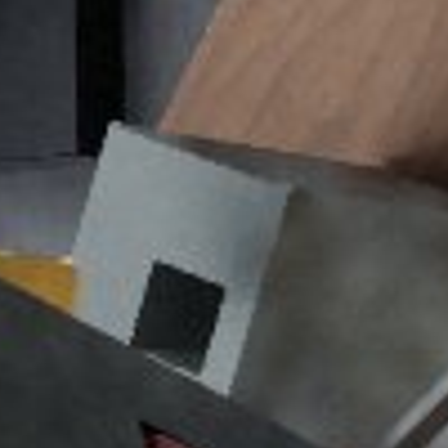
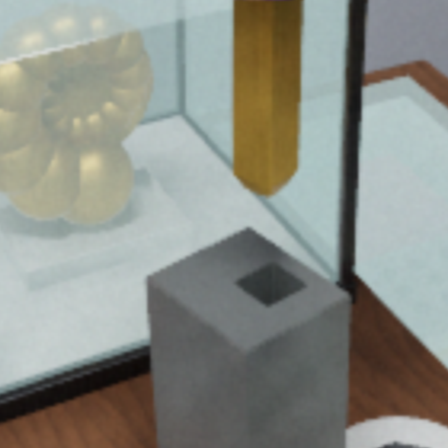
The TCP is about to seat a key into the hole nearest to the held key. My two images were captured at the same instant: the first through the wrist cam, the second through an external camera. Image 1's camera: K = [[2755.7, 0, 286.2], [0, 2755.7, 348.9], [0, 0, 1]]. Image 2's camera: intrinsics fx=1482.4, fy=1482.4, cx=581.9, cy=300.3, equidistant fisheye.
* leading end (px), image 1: (57,300)
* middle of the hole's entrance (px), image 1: (177,317)
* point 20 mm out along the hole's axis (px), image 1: (37,307)
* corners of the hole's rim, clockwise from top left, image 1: (154,259), (227,287), (200,377), (128,347)
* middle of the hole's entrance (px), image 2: (270,284)
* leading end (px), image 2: (265,187)
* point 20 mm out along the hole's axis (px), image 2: (270,170)
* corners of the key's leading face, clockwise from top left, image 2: (237,190), (261,172), (293,185), (270,203)
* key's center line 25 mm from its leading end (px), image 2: (267,31)
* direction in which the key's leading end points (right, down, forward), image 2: [-0.12, 0.79, 0.59]
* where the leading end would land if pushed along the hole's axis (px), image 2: (265,283)
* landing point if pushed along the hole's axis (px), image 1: (175,309)
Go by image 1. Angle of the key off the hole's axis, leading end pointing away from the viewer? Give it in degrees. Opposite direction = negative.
0
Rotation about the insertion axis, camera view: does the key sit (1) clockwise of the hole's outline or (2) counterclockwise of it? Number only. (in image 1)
2
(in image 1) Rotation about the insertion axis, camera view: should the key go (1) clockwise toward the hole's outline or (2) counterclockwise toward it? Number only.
1
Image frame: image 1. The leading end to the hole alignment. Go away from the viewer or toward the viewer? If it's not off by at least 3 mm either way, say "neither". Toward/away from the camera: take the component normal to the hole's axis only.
neither
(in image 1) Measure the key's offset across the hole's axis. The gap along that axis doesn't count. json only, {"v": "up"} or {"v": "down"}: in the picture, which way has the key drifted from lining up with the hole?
{"v": "up"}
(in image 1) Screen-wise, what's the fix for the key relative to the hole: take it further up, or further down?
Take it further down on the screen.
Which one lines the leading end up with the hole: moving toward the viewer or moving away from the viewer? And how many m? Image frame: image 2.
toward, 0.0002 m
